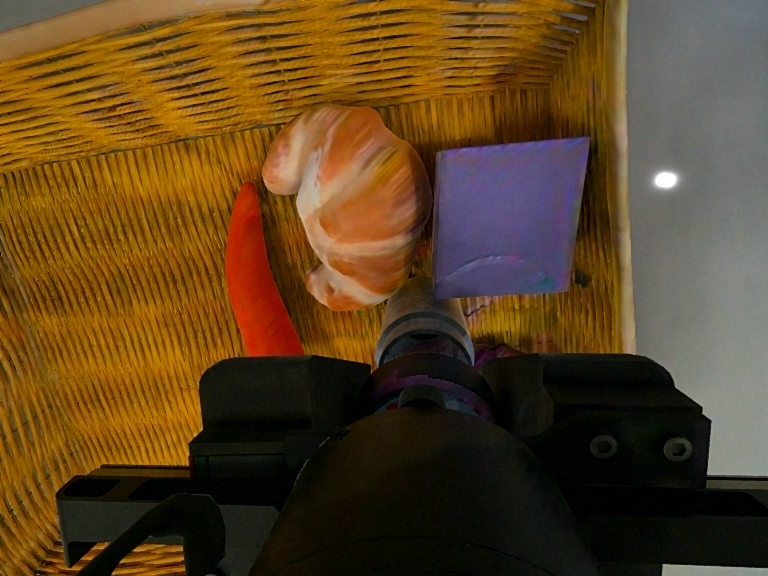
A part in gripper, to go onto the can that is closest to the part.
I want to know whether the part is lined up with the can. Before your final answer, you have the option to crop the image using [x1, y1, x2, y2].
[280, 280, 530, 530]
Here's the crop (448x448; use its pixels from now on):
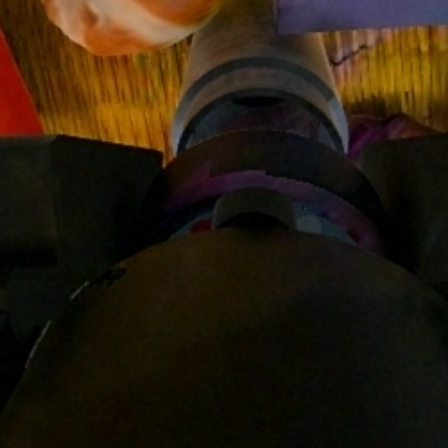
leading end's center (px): [261, 237]
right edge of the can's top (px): [347, 165]
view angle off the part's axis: 36°
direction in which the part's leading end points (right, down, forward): [0.09, -0.34, 0.94]
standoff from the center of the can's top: 29 mm
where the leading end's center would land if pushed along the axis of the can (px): [258, 168]
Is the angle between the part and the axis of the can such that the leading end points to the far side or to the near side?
near side
